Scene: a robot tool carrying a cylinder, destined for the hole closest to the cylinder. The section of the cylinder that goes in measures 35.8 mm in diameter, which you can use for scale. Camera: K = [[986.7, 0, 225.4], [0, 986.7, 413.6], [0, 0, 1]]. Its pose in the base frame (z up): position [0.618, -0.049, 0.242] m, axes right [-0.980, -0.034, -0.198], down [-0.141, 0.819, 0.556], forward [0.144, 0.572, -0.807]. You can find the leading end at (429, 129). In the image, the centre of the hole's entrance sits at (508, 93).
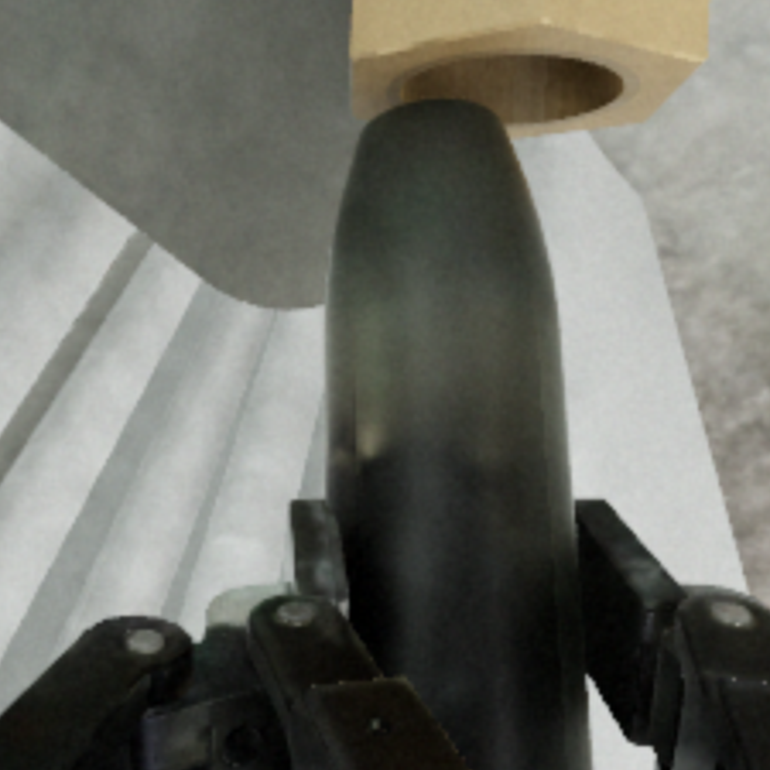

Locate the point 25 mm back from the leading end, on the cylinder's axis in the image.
(435, 263)
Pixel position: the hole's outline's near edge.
(515, 54)
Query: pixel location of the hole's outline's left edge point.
(399, 95)
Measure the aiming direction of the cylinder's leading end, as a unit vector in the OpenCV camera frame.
[0.00, -0.98, 0.21]
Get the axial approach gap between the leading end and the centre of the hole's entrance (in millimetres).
5
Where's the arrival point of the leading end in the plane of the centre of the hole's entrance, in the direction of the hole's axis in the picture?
(430, 100)
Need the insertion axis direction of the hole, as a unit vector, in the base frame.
[0.08, -0.82, -0.56]
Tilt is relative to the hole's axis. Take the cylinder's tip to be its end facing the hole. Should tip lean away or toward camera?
toward
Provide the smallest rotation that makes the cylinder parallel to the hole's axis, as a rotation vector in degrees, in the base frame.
[-12, 2, -5]
